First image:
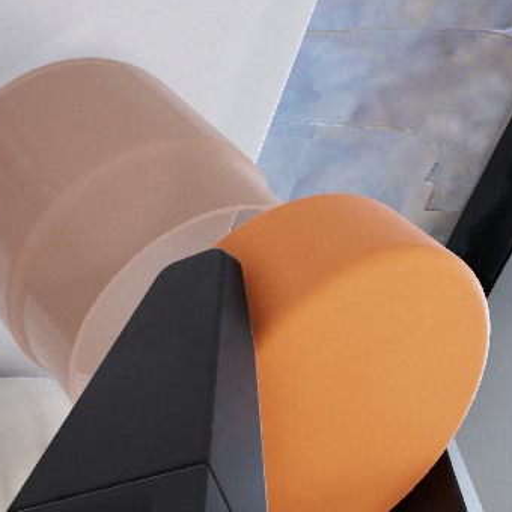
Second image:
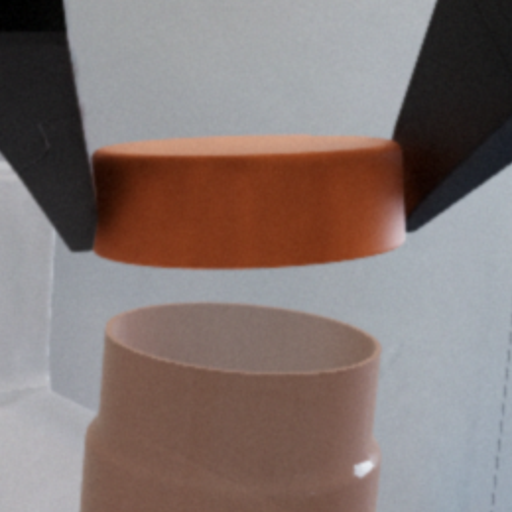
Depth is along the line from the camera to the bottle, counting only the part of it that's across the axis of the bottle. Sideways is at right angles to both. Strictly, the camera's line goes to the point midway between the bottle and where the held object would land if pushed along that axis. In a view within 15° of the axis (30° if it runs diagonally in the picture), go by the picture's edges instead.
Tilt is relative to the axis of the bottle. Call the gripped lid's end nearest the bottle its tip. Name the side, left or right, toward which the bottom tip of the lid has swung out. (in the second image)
right

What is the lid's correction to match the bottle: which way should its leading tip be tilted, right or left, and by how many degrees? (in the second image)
Left, 7 degrees

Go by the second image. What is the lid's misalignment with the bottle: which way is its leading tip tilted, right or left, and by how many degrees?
Right, 7 degrees

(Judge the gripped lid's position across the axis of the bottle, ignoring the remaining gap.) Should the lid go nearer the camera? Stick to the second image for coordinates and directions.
Yes

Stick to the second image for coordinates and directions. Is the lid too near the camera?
No
